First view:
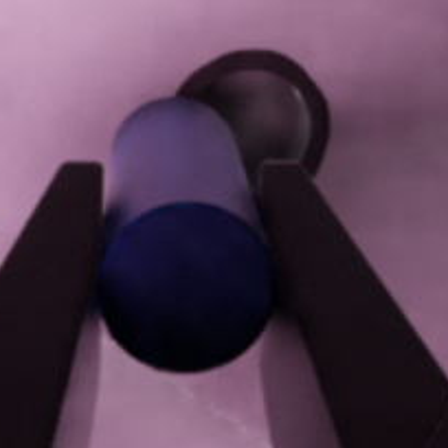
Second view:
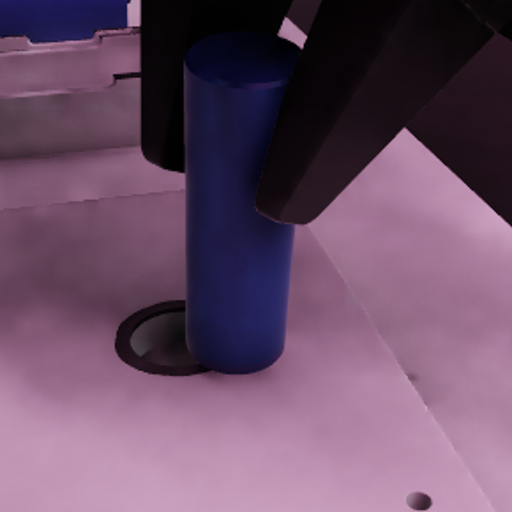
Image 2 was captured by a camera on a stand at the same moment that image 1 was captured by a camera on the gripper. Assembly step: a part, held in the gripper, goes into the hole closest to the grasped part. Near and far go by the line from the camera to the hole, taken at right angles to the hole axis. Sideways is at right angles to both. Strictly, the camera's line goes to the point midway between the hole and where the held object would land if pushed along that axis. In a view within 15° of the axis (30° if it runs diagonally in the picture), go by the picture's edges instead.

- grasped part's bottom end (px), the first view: [173, 158]
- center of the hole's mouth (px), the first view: [247, 134]
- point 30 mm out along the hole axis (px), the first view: [301, 216]
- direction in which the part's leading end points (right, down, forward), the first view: [-0.10, -0.15, 0.98]
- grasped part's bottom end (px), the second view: [235, 341]
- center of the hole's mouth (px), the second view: [180, 335]
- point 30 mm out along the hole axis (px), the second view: [172, 171]
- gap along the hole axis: 2 mm
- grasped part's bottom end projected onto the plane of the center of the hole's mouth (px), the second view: [235, 349]
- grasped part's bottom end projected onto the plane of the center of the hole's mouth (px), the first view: [172, 154]
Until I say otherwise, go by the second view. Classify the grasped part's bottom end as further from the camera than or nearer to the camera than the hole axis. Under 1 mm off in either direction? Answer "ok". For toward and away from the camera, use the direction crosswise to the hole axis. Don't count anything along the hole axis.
nearer
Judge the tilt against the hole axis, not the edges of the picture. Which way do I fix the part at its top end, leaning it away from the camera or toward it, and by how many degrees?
Away from the camera, 8.1°
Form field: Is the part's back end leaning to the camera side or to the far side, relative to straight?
The back end leans 8.1° to the camera side.
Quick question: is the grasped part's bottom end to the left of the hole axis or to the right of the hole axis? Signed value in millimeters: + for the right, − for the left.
9
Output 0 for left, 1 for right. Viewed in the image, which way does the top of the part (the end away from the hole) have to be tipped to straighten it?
0
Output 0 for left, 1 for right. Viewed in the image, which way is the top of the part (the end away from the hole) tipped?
1
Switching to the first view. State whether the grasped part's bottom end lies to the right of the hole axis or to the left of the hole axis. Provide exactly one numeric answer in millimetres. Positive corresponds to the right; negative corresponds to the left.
-10
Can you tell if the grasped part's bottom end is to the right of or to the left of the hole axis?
left
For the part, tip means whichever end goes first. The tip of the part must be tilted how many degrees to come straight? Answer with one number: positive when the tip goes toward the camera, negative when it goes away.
+7.5°
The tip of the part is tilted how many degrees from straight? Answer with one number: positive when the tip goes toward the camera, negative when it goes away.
-7.5°
